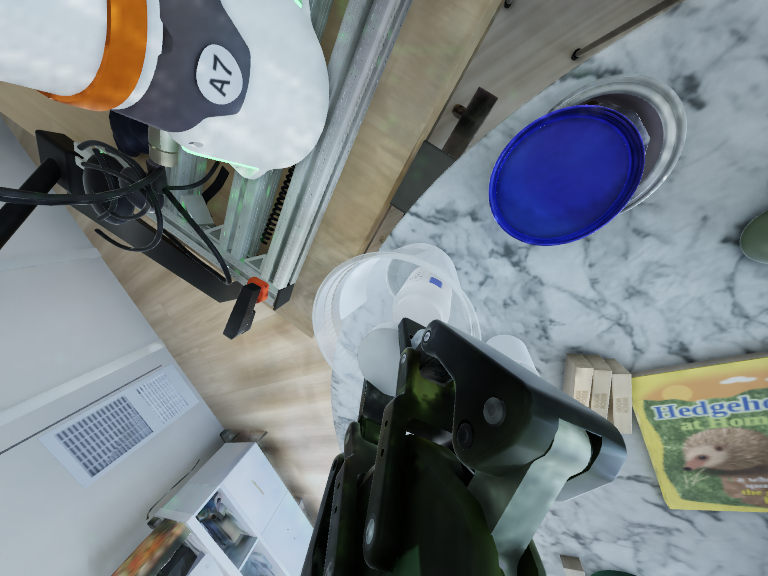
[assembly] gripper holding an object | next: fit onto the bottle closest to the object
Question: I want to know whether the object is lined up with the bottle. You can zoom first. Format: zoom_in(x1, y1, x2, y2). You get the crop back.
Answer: zoom_in(340, 280, 480, 420)
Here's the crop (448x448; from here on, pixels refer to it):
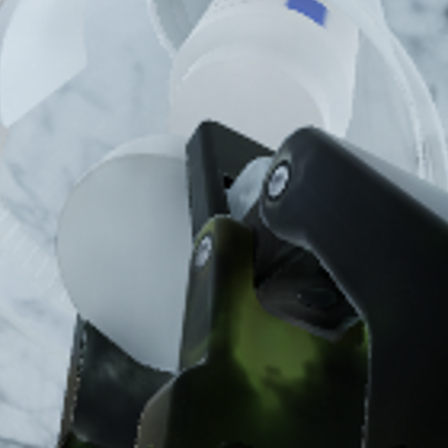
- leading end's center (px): (178, 238)
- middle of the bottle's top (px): (244, 133)
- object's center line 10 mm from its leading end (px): (162, 259)
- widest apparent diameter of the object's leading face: 222 px
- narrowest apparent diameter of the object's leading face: 187 px
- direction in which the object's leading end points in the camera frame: [0.36, -0.17, 0.92]
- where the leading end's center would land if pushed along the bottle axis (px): (213, 154)
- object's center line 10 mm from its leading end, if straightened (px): (165, 267)
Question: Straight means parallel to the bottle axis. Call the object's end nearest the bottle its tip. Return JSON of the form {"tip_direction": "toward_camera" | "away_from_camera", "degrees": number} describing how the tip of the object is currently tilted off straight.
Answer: {"tip_direction": "away_from_camera", "degrees": 8}
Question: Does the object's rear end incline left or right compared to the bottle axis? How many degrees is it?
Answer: left, 6°
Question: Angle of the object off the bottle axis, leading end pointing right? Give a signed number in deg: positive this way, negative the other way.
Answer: 6
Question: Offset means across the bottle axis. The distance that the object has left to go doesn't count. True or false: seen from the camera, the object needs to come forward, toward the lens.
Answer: True
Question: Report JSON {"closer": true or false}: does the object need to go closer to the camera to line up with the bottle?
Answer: {"closer": true}
